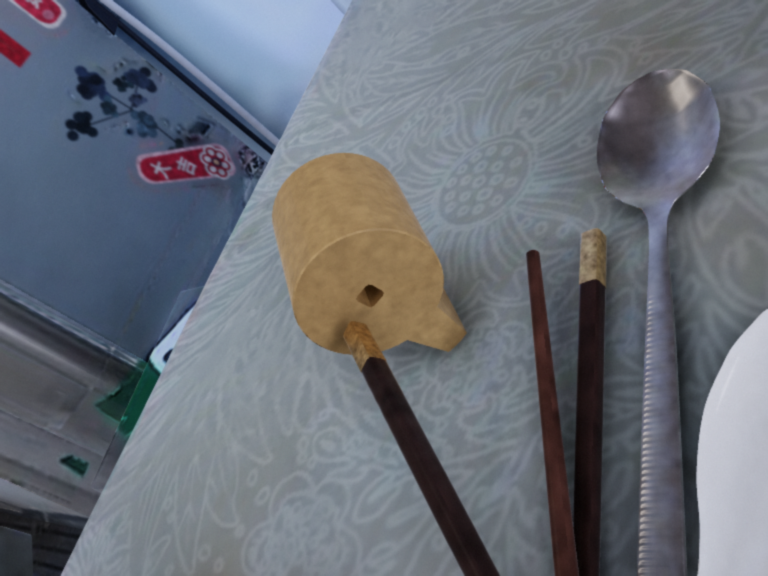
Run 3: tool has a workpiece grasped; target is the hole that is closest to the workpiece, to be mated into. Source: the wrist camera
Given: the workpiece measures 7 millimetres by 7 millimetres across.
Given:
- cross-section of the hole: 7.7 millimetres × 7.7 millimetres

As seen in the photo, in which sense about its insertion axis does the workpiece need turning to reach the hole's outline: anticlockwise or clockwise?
clockwise
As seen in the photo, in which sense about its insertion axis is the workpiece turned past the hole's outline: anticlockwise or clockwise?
anticlockwise
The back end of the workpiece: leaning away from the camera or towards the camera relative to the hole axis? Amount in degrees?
4 deg towards
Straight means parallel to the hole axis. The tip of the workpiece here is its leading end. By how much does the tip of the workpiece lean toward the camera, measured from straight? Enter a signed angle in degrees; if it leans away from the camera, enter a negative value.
-4°
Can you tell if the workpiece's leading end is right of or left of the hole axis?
left
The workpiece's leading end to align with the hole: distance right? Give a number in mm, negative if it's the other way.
8.8
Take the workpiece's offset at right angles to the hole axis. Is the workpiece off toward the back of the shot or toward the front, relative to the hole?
Toward the back
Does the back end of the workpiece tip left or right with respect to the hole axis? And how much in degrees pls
5 deg right
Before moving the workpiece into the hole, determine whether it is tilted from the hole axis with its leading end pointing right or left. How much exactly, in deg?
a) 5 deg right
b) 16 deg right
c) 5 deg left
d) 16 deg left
c
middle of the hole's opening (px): x=370, y=296
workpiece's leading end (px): x=354, y=329
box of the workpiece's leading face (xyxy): [340, 318, 367, 340]
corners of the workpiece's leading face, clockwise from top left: x=349, y=318, x=367, y=323, x=359, y=340, x=340, y=335
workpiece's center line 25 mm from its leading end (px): x=376, y=372
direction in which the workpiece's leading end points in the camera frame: [-0.31, -0.49, 0.82]
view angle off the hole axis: 38 deg
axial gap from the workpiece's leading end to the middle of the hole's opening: 6.5 mm
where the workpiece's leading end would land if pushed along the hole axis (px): x=350, y=317
